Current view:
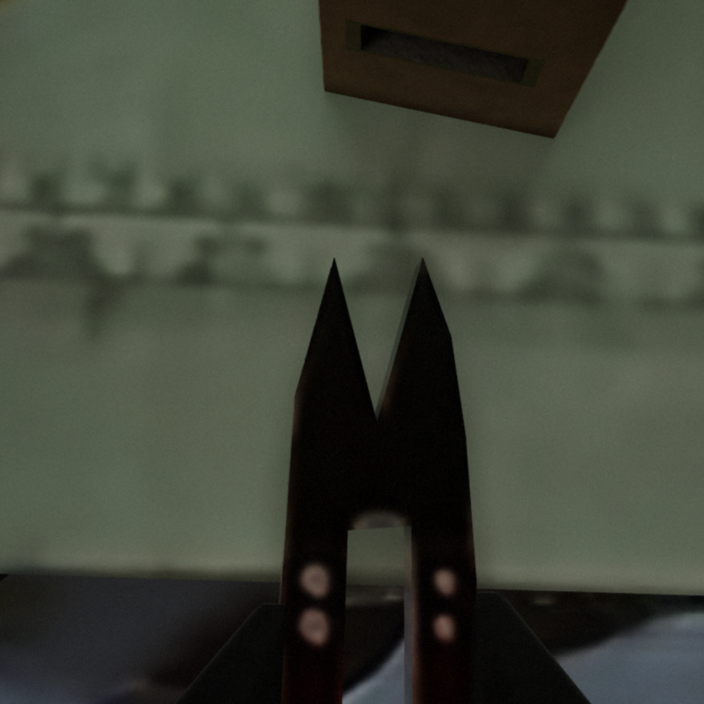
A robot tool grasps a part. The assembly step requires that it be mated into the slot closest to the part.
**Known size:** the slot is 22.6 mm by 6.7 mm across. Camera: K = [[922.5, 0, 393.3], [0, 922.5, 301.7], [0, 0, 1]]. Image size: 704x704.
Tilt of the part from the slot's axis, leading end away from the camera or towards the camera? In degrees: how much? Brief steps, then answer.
If it were straight, the part would be seen about 74° from end-on
It's seen about 76° from end-on
Its back end leans 76 - 74 = 2° away from the camera, so its leading end points towards the camera
Answer: Towards, 2°
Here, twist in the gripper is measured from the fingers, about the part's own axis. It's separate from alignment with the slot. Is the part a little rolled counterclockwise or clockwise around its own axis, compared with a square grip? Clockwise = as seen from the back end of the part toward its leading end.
Clockwise
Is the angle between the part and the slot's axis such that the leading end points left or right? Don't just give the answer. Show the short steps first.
Leading end at (376, 260)
50 mm back along its center line: (373, 678)
If it were straight, that would be at (288, 671)
The difference has a component of 85.0 px right
At about 8.66 px/mm, that's 85.0 / 8.66 = 9.8 mm
Its back end leans asin(9.8 / 50) = 11° that way, so its leading end points left
Answer: Left
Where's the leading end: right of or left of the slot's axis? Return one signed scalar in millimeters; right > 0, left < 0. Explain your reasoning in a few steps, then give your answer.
Leading end at (376, 260), slot at (442, 54)
Gap along the axis ≈ 30.0 mm
Pushed straight in, it lands at (422, 50)
Its miss has a component of 20.6 px left
Scale that way ≈ 7.43 px/mm
Offset = 20.6 / 7.43 = 2.8 mm
Answer: -2.8
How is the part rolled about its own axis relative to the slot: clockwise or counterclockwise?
Clockwise
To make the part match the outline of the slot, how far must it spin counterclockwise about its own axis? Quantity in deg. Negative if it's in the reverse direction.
+6
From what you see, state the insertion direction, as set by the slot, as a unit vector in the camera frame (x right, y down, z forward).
[0.20, -0.95, 0.23]
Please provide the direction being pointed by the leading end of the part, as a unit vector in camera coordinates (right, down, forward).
[0.00, -0.98, 0.20]
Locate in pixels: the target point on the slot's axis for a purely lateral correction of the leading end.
(398, 265)
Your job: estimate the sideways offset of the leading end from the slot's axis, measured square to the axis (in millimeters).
2.8 mm
